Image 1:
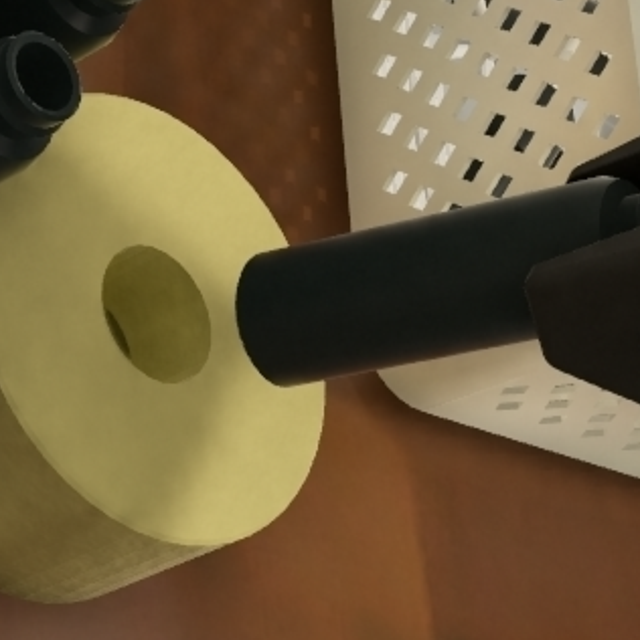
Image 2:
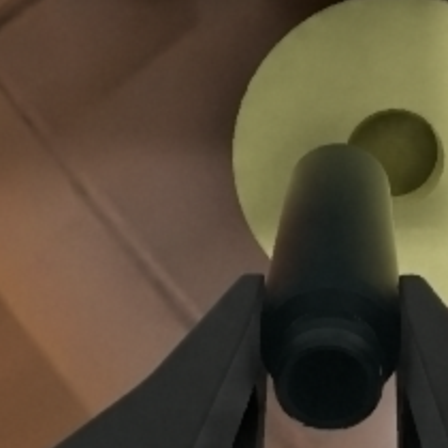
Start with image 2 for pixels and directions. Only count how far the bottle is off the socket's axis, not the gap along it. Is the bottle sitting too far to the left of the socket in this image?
Yes
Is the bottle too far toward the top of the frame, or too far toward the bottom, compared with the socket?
Too far toward the bottom
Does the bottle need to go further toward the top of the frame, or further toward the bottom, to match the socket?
Further toward the top
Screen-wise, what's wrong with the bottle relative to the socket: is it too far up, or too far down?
It's too far down on the screen.
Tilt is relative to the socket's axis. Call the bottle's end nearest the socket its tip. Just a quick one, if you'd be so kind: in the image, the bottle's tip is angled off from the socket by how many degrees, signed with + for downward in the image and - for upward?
-12.7°
